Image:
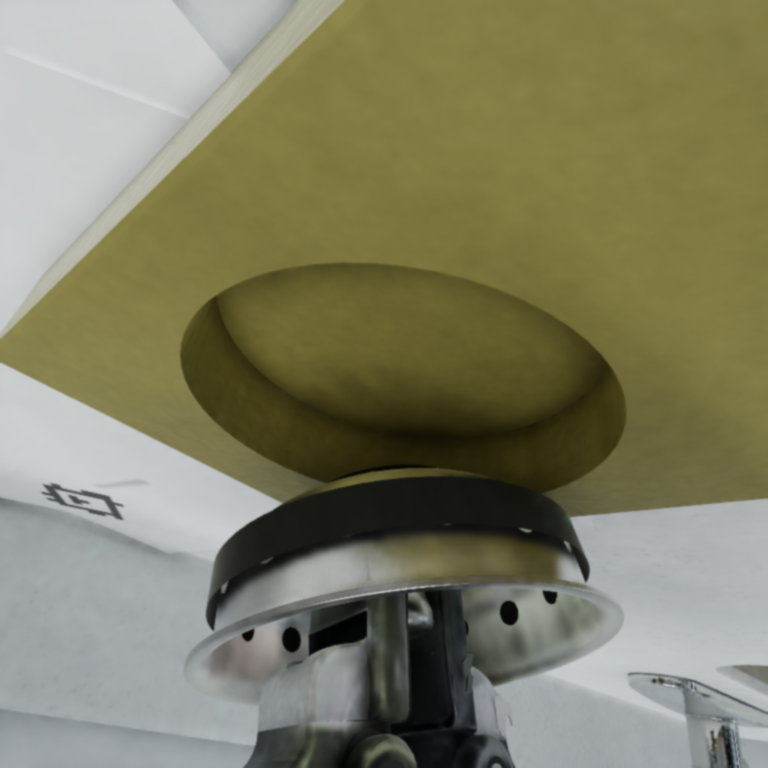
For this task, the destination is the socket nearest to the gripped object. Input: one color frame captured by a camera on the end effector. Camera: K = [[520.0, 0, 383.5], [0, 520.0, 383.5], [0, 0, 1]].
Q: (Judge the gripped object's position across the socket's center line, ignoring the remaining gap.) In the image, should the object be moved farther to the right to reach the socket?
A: No

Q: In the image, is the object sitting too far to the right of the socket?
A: Yes

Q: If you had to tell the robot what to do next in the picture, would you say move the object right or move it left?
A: I'd say move it left.

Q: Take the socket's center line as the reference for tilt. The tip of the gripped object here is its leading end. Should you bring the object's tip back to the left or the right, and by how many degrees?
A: The right, 15°

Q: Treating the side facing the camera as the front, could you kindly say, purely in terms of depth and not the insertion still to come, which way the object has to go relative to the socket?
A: Toward the front

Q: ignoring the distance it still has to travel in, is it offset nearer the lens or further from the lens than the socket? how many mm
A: further from the lens, 30 mm

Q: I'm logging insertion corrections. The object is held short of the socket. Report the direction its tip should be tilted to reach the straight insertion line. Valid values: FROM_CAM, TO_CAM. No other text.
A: TO_CAM
